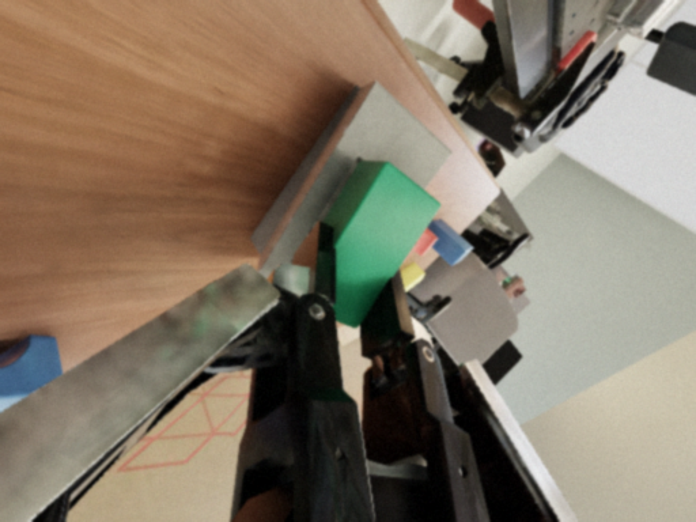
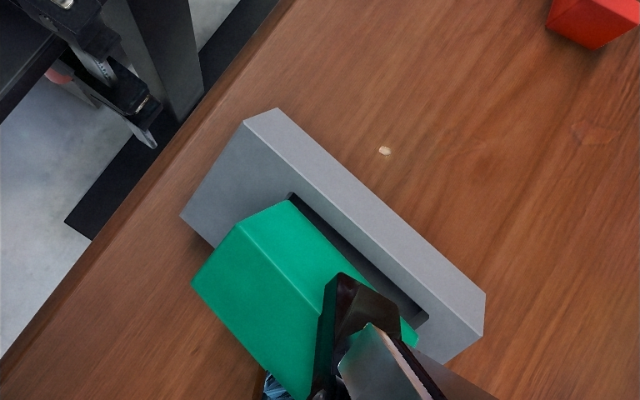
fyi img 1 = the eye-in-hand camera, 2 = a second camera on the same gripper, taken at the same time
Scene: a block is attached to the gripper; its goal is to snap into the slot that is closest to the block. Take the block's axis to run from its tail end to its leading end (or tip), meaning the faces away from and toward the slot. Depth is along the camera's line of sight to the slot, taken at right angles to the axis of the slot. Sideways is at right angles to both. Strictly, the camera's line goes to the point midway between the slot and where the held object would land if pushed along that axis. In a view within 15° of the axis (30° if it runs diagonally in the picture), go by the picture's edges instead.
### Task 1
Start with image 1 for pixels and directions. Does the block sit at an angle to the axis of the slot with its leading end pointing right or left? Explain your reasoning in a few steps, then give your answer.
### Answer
Leading end at (349, 234)
20 mm back along its center line: (363, 247)
If it were straight, that would be at (358, 252)
The difference has a component of 6.4 px right
At about 2.52 px/mm, that's 6.4 / 2.52 = 2.5 mm
Its tail end leans asin(2.5 / 20) = 7° that way, so its leading end points left
Answer: Left

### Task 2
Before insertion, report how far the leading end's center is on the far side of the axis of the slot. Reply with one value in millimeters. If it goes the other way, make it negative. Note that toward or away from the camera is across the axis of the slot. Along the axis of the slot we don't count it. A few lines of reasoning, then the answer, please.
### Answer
Image 1: leading end at (349, 234), slot at (346, 228)
Image 2: leading end at (326, 291), slot at (333, 279)
Let g be the gap along the axis, d the offset away from image 1's camera, and s the offset to the right in image 1
s ≈ -0.2 mm
In image 1 it looks 2.7 mm out along the axis: 0.39 g + 0.92 d = 2.7
In image 2 it looks 4.4 mm out along the axis: 0.57 g - 0.64 d - 0.52 s = 4.4
Solving: g = 7.3 mm, d = -0.2 mm
Answer: -0.2

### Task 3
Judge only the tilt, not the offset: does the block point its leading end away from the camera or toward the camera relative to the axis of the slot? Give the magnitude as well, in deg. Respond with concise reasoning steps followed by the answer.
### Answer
Leading end at (349, 234)
20 mm back along its center line: (363, 247)
If it were straight, that would be at (358, 252)
The difference has a component of 2.2 px toward the camera
At about 2.22 px/mm, that's 2.2 / 2.22 = 1.0 mm
Its tail end leans asin(1.0 / 20) = 3° that way, so its leading end points away from the camera
Answer: Away, 3°

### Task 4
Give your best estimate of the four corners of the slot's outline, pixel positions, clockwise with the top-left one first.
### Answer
(358, 155), (407, 192), (337, 287), (288, 263)

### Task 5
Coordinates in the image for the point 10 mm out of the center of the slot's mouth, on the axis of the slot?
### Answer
(350, 236)

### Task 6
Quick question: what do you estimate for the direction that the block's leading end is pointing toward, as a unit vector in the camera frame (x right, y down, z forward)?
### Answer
[-0.27, -0.35, 0.89]

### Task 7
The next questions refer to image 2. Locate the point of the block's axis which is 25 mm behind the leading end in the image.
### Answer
(288, 326)

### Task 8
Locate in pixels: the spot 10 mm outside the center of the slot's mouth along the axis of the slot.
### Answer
(323, 294)

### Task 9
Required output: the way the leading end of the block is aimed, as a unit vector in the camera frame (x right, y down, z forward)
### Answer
[0.43, -0.22, 0.88]

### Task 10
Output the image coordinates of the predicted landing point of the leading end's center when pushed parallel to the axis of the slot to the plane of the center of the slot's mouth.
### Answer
(333, 280)

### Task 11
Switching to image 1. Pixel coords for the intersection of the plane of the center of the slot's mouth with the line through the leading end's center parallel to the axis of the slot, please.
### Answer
(346, 228)
